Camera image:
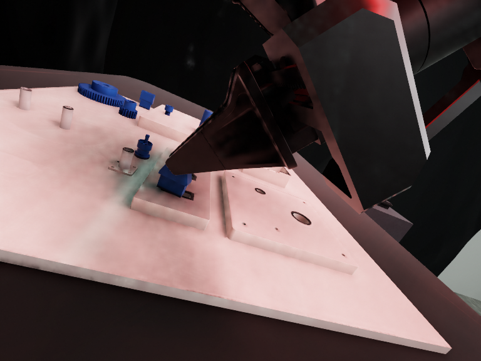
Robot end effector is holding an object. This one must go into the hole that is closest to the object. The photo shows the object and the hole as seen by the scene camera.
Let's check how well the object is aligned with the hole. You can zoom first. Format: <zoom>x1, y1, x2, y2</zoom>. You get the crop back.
<zoom>130, 130, 230, 230</zoom>
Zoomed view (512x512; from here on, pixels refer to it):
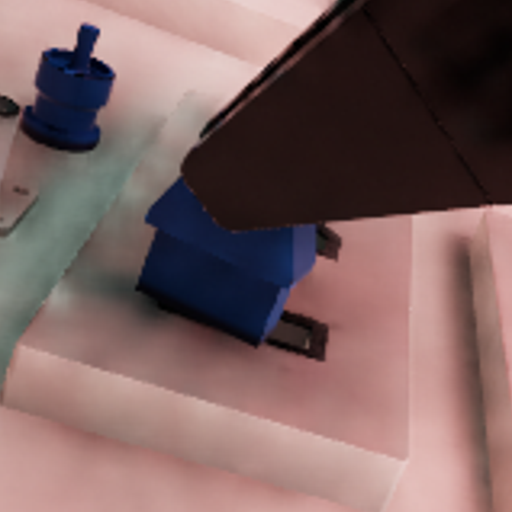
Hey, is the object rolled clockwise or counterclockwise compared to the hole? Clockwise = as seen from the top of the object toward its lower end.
clockwise
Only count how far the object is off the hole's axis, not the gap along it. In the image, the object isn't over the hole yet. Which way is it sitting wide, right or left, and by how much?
Left, 5 mm
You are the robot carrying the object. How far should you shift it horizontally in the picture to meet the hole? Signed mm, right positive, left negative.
+5 mm
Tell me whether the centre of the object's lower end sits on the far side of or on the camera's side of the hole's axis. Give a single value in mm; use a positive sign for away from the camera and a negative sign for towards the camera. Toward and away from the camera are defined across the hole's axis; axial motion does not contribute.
-4
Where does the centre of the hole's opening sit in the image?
x=244, y=316
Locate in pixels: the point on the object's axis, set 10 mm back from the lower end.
x=229, y=249
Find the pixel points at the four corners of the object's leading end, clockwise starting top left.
x=134, y=289, x=156, y=275, x=274, y=332, x=257, y=348
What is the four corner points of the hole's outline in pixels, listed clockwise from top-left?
x=181, y=283, x=313, y=326, x=308, y=350, x=171, y=305
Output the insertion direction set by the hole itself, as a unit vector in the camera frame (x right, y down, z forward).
[-0.40, 0.86, 0.32]
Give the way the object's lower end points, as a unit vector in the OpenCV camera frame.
[-0.41, 0.86, 0.31]
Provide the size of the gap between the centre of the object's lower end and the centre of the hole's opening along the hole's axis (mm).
1 mm
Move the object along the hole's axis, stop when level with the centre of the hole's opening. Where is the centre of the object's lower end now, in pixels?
x=203, y=317
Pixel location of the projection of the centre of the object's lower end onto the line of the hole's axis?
x=247, y=310
